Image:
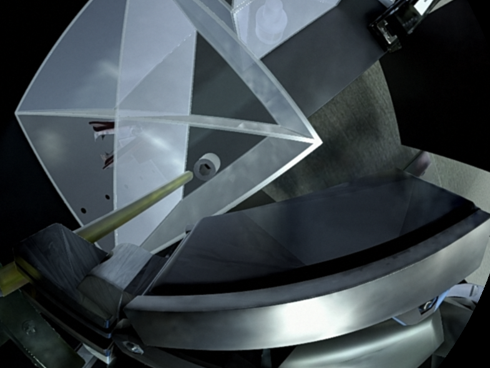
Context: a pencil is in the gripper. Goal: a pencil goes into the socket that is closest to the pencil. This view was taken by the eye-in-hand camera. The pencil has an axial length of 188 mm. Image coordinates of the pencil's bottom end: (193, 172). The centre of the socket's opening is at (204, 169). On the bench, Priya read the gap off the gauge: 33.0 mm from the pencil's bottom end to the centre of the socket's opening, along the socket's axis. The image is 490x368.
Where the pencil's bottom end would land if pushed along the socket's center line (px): (201, 164)
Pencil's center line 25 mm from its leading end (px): (182, 179)
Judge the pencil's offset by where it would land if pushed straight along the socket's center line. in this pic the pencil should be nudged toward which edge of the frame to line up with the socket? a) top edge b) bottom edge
b
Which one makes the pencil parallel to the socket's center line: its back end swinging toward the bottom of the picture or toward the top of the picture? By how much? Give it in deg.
1.5° down
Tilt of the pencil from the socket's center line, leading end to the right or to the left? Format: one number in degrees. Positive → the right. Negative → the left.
5.6
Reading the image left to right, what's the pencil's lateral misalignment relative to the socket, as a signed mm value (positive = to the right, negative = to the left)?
-3.1 mm
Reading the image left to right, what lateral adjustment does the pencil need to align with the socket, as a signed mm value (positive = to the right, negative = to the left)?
+3.1 mm
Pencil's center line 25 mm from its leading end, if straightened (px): (185, 180)
